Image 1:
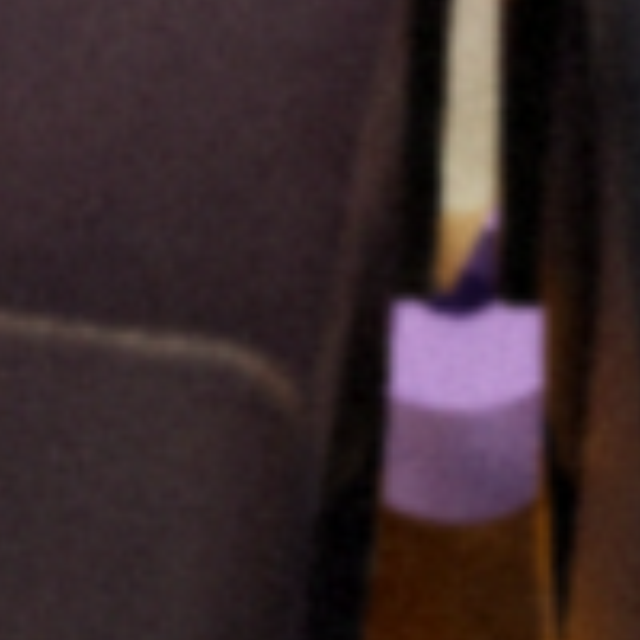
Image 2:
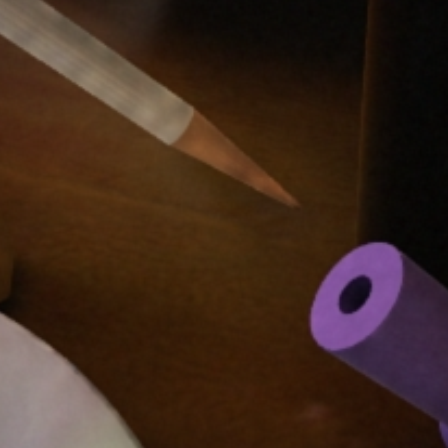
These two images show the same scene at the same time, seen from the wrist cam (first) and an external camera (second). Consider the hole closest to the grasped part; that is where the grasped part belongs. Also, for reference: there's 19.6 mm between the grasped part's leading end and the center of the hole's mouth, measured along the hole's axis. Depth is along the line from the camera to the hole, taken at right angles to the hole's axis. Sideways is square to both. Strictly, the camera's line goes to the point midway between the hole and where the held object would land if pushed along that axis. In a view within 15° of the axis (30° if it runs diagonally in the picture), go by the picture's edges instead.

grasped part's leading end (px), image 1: (446,286)
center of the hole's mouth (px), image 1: (457,266)
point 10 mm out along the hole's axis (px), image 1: (457,225)
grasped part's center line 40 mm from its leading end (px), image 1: (467,32)
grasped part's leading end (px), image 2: (301,208)
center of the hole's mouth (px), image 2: (354,294)
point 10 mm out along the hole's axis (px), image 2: (312,264)
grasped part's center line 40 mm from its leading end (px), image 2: (40,29)
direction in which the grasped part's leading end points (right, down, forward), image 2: [0.68, 0.45, 0.58]
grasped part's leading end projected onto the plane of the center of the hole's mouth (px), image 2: (386,274)
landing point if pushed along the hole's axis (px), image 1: (446,361)
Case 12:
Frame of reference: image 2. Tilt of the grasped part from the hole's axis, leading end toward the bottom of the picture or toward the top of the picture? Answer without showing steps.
up
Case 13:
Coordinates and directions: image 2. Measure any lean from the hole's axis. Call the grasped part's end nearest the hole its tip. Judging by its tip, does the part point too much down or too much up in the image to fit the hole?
up
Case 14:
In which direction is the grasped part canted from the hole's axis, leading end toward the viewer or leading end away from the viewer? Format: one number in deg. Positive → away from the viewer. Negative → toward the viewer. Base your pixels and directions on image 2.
-3.1
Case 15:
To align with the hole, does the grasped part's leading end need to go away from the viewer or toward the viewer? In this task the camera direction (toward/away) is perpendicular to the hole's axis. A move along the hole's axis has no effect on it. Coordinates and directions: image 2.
away
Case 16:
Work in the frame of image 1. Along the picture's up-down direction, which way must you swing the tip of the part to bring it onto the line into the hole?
Upward
